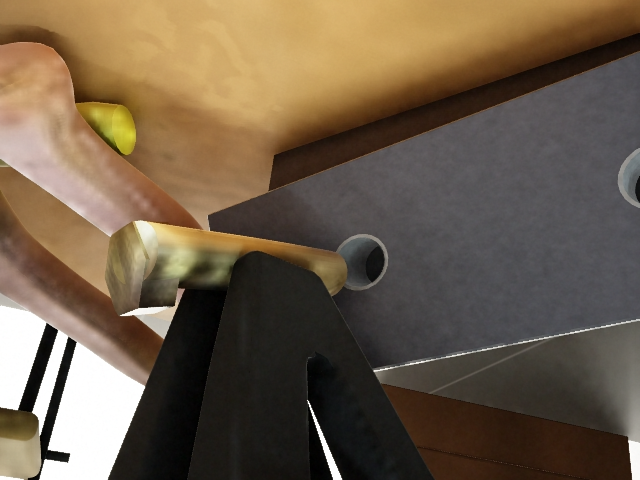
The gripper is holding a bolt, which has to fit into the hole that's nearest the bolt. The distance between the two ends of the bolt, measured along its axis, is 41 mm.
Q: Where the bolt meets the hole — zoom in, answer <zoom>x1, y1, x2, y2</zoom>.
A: <zoom>190, 180, 470, 460</zoom>
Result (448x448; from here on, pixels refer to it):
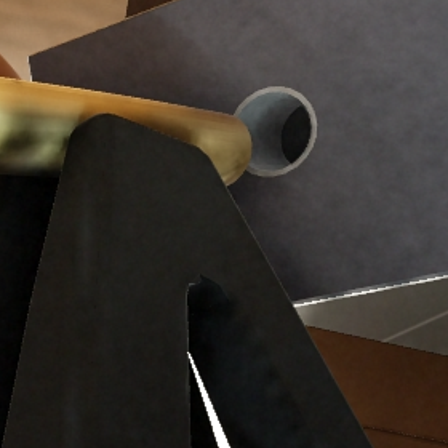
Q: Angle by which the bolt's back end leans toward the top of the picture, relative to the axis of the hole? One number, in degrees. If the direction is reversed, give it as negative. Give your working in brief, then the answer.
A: Leading end at [223, 151]
20 mm back along its center line: [90, 137]
If it were straight, that would be at [103, 143]
The difference has a component of 4.9 px toward the top of the picture
At about 11.32 px/mm, that's 4.9 / 11.32 = 0.4 mm
Its back end leans asin(0.4 / 20) = 1° that way, so its leading end points toward the bottom of the picture
Answer: 1
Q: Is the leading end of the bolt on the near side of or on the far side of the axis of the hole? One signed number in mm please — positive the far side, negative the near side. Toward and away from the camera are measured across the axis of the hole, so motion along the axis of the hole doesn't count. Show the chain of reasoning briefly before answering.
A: Leading end at [223, 151], hole at [271, 131]
Gap along the axis ≈ 9.2 mm
Pushed straight in, it lands at [268, 154]
Its miss has a component of 1.3 px to the far side
Scale that way ≈ 7.91 px/mm
Offset = 1.3 / 7.91 = 0.2 mm
Answer: 0.2
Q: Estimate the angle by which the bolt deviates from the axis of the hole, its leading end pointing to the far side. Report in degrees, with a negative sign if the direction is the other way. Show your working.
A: If it were straight, the bolt would be seen about 32° from end-on
It's seen about 37° from end-on
Its back end leans 37 - 32 = 5° to the far side, so its leading end points to the near side
Answer: -5
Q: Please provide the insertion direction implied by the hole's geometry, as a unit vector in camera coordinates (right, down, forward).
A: [0.54, 0.08, 0.84]
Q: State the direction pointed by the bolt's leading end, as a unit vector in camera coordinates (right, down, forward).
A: [0.60, 0.10, 0.79]
